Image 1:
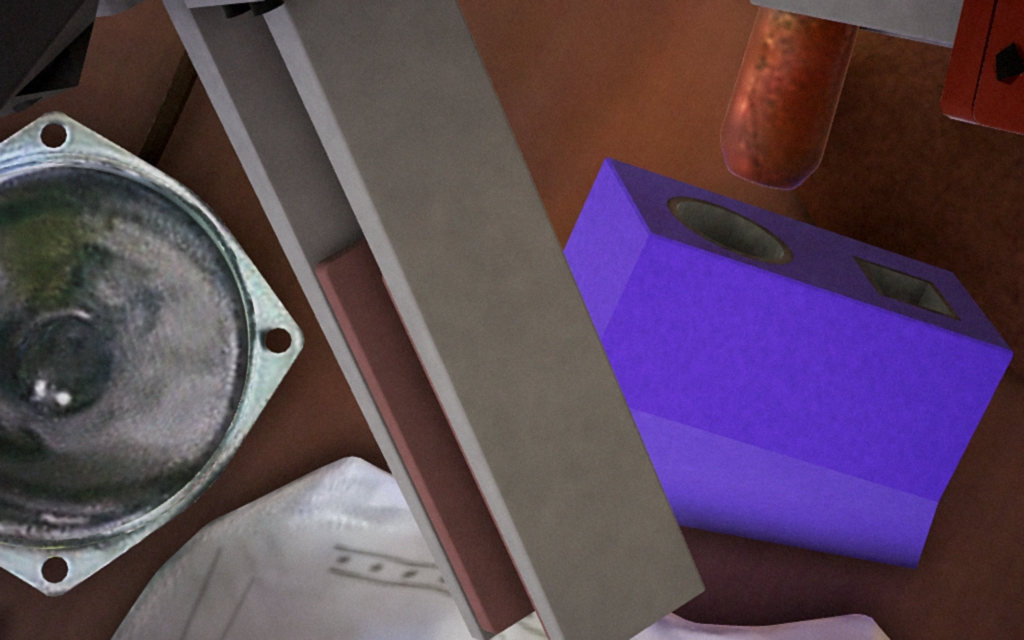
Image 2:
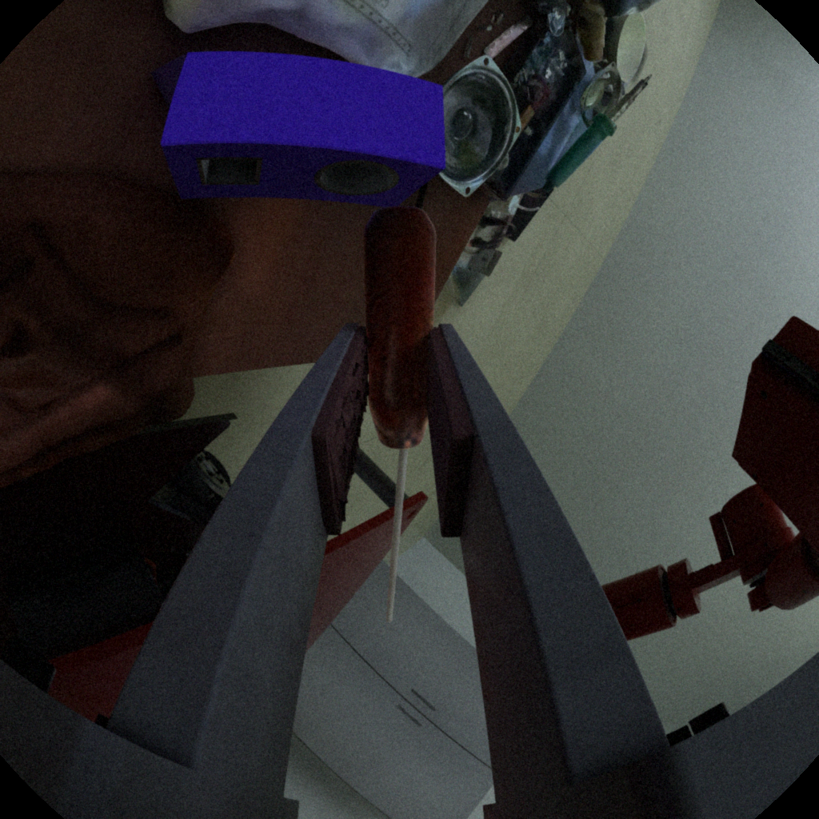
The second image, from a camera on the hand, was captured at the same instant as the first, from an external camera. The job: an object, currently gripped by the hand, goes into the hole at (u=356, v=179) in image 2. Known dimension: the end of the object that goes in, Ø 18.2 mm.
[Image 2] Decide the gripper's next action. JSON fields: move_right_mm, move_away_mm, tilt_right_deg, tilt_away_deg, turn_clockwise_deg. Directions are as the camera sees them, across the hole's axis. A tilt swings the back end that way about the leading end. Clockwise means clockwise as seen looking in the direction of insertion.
{"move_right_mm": -11.9, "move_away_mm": 14.8, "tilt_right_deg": 0, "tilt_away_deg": -12, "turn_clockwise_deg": 0}
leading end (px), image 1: [759, 181]
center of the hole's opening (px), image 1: [730, 229]
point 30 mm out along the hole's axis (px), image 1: [798, 83]
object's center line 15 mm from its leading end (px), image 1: [785, 99]
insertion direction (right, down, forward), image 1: [-0.39, 0.86, 0.33]
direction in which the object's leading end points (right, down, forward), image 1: [-0.28, 0.94, 0.18]
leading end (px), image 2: [400, 208]
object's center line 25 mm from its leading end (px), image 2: [398, 304]
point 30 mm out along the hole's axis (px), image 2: [353, 274]
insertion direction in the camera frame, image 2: [0.00, -0.99, -0.17]
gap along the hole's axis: 16 mm
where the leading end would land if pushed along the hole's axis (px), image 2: [400, 156]
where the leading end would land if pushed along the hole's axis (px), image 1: [723, 259]
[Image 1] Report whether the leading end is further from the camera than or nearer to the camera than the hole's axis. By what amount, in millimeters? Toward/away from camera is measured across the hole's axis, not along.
19 mm nearer
